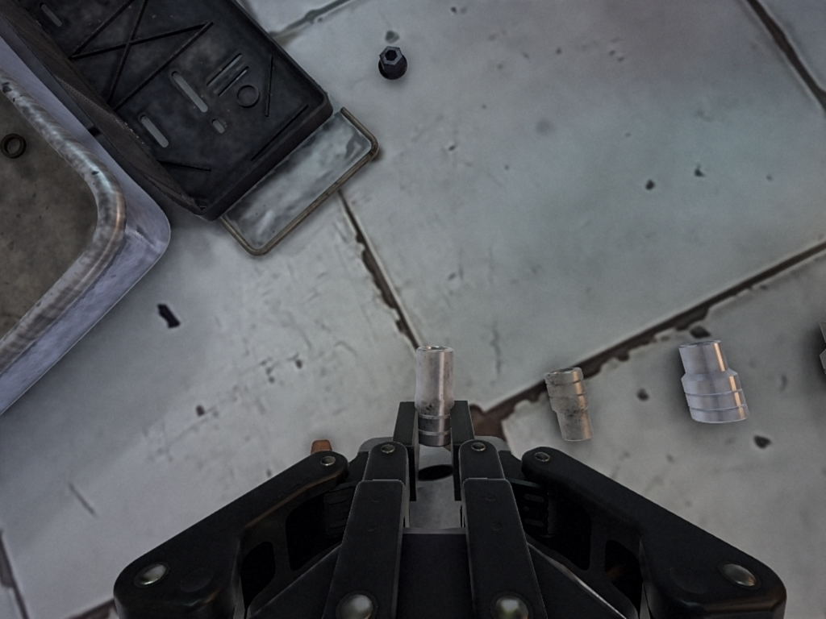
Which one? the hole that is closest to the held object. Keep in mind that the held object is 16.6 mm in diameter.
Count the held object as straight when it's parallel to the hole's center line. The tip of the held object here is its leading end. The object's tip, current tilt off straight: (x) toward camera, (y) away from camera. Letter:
y
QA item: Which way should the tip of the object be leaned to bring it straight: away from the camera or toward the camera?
The tip should be leaned 8° toward the camera.
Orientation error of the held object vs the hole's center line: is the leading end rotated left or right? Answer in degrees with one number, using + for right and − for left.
-10
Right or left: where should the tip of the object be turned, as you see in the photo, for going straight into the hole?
right
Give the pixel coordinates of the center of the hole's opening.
[434, 472]
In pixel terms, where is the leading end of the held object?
[434, 440]
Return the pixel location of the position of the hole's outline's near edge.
[435, 479]
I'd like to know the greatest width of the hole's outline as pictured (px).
41
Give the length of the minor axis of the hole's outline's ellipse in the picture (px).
13
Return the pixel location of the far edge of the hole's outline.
[433, 466]
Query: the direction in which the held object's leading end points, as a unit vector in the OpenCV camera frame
[-0.01, 1.00, 0.02]
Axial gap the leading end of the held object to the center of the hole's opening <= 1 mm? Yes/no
No
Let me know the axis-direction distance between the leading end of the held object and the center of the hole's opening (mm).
13.4
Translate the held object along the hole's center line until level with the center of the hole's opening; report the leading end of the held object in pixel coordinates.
[439, 472]
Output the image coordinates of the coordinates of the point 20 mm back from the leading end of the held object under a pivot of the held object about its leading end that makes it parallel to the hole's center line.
[425, 392]
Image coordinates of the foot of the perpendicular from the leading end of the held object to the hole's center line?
[429, 440]
